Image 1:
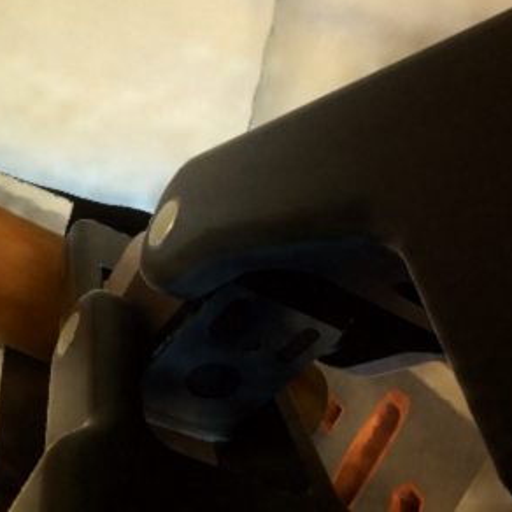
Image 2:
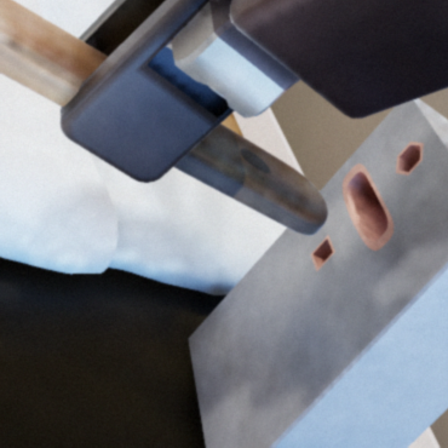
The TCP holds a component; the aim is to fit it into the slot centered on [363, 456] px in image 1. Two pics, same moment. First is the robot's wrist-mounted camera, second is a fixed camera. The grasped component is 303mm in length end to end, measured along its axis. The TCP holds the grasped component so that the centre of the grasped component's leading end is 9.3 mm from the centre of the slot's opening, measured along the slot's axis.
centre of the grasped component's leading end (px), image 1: (311, 420)
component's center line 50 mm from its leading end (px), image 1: (92, 320)
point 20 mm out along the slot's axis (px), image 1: (281, 420)
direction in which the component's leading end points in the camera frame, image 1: [0.84, 0.46, 0.27]
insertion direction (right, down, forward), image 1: [0.85, 0.45, 0.28]
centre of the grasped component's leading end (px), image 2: (316, 212)
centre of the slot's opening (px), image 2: (365, 206)
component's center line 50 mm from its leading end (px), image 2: (127, 106)
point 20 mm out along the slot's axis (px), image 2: (301, 168)
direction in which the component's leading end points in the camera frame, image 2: [0.70, 0.45, 0.55]
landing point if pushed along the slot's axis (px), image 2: (345, 229)
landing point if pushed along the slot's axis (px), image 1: (346, 436)

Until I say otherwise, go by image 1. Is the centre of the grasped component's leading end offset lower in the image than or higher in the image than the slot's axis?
higher

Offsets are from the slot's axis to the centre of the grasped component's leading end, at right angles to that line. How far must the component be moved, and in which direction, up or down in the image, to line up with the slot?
2.1 mm down

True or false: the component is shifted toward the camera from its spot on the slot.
False

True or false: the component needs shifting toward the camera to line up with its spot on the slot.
True
